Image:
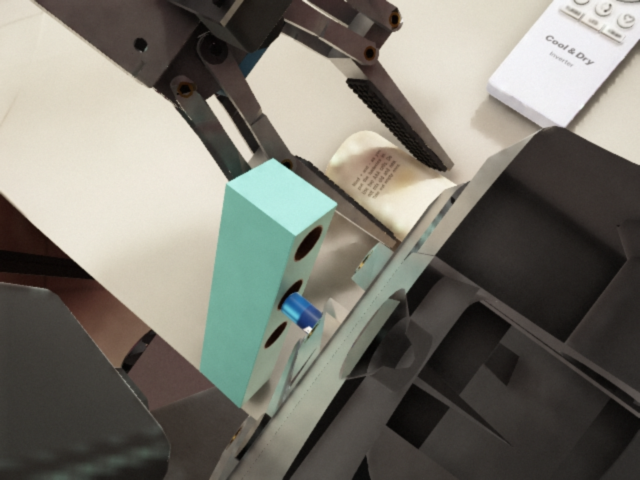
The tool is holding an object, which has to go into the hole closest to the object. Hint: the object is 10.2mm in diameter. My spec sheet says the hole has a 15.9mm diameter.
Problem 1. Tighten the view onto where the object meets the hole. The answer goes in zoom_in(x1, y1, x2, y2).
zoom_in(240, 250, 340, 350)
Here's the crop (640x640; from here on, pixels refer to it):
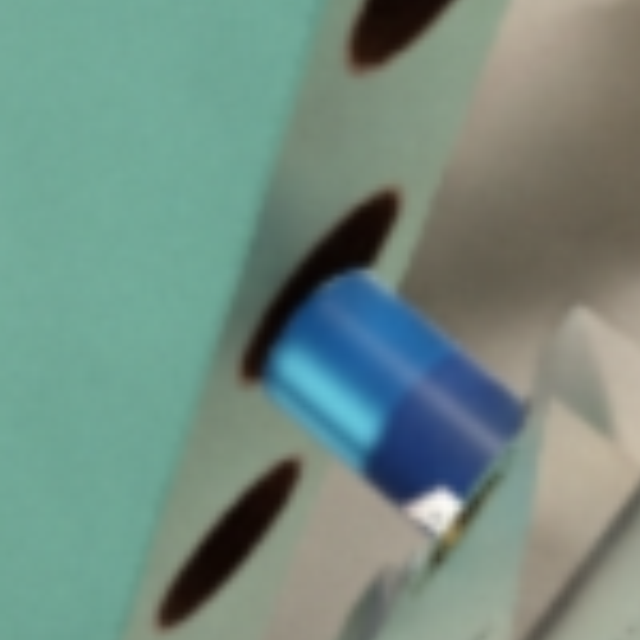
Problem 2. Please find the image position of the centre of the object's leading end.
(311, 328)
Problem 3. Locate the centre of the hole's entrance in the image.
(321, 286)
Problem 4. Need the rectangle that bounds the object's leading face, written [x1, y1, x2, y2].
[255, 264, 365, 392]
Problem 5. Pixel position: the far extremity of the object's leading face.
(330, 343)
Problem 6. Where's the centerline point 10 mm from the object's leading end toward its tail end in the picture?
(425, 424)
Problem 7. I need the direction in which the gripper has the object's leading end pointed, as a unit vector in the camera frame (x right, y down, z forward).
[-0.75, -0.56, 0.35]
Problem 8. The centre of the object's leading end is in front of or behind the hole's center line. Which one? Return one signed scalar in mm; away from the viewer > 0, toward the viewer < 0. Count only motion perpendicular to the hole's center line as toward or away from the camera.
-7
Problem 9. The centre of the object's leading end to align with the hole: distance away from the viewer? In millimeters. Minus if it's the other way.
7
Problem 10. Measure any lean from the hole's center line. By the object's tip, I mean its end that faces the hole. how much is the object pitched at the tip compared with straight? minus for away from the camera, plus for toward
-5°
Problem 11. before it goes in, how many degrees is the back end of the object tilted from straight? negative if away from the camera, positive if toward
+5°
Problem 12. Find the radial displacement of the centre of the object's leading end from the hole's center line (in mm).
8
